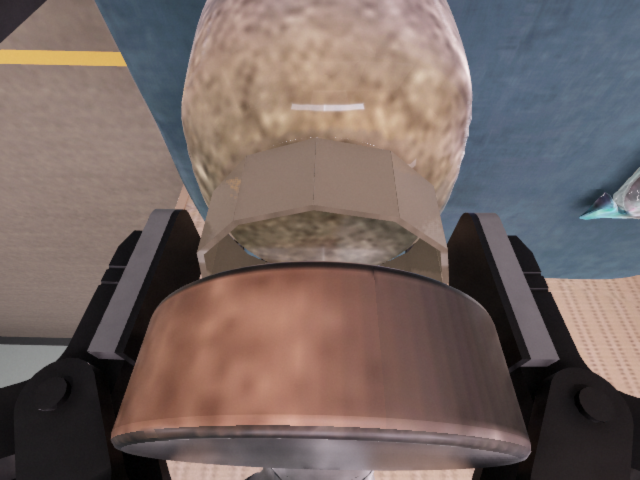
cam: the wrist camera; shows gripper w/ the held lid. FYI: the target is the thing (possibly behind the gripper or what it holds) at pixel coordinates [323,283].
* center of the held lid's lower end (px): [321, 343]
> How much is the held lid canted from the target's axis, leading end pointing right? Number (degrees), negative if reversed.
0
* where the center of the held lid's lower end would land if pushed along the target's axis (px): [323, 278]
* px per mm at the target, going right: 4.2
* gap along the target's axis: 15.2 mm
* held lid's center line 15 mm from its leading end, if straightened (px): [319, 426]
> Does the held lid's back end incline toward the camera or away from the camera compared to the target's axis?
toward
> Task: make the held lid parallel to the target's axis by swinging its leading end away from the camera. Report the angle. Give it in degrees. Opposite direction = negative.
-3
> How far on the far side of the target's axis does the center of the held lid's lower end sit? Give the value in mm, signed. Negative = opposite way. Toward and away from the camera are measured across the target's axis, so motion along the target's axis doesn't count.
-3.0
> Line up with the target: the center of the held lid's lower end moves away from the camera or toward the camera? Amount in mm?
away, 3.0 mm
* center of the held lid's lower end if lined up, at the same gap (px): [321, 347]
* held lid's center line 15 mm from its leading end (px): [319, 425]
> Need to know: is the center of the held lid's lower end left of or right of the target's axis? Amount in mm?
0.0 mm
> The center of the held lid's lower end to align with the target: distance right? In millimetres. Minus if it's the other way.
0.0
